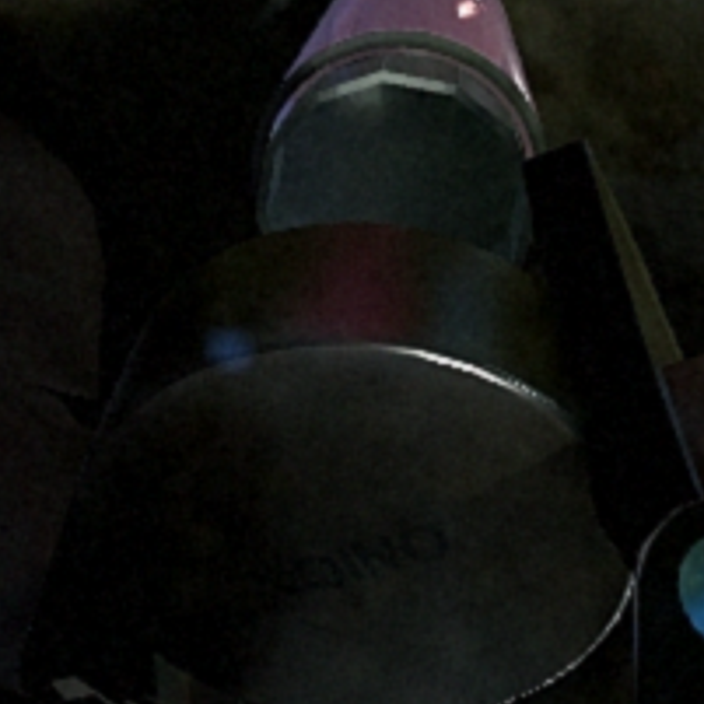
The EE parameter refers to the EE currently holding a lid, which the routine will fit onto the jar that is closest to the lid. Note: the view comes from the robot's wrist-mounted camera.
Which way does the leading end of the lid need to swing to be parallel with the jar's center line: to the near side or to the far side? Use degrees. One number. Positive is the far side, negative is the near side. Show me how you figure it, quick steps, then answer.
If it were straight, the lid would be seen about 38° from end-on
It's seen about 50° from end-on
Its back end leans 50 - 38 = 12° to the far side, so its leading end points to the near side
Answer: 12

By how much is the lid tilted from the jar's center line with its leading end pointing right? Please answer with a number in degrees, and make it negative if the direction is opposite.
-2

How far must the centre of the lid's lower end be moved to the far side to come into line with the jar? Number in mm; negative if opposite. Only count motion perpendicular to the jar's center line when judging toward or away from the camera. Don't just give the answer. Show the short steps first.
Leading end at [366, 417], jar at [394, 208]
Gap along the axis ≈ 36.6 mm
Pushed straight on, it lands at [392, 225]
Its miss has a component of 17.2 px to the far side
Scale that way ≈ 7.0 px/mm
Offset = 17.2 / 7.0 = 2.5 mm
Answer: -2.5

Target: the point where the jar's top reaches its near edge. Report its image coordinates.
[412, 73]

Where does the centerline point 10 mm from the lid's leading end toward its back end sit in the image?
[356, 525]

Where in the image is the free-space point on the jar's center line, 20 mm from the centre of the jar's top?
[383, 291]

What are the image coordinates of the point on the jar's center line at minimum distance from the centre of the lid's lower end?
[369, 393]
